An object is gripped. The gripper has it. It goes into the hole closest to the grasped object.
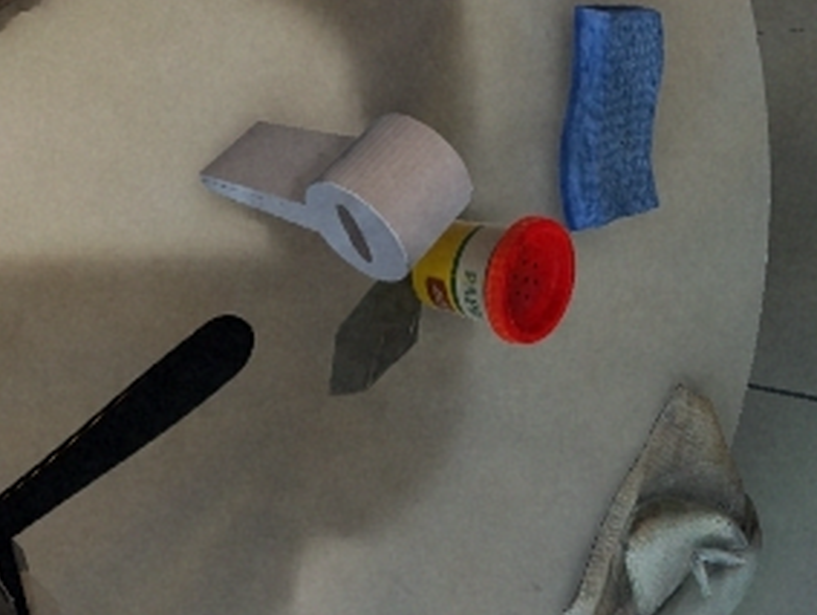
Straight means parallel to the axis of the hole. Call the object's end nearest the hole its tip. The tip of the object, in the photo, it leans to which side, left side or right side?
right

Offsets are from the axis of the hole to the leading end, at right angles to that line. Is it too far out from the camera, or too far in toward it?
Too far in toward the camera, 9.4 mm.

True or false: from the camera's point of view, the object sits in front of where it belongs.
True

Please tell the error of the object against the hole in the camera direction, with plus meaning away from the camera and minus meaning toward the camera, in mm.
-9.4 mm
